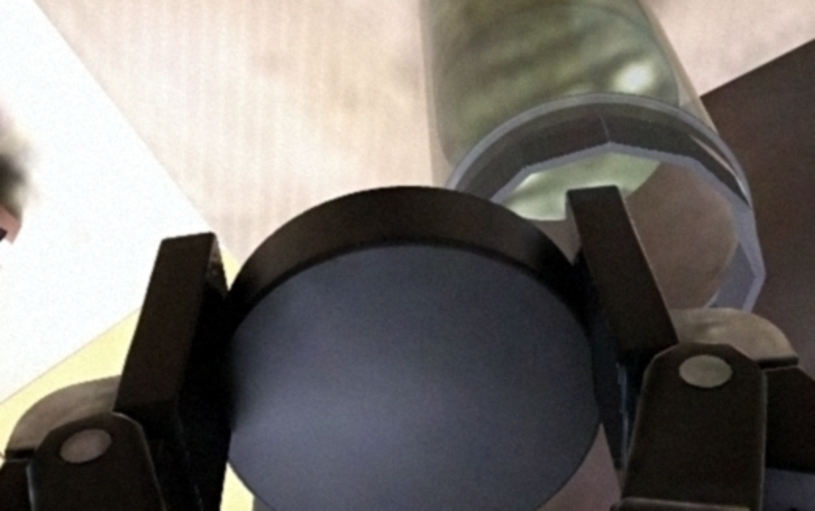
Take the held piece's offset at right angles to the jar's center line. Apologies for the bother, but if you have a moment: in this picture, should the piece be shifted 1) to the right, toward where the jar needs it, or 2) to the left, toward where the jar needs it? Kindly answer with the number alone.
1
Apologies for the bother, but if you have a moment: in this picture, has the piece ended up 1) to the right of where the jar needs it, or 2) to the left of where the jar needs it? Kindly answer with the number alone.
2
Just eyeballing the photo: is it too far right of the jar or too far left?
It's too far left.
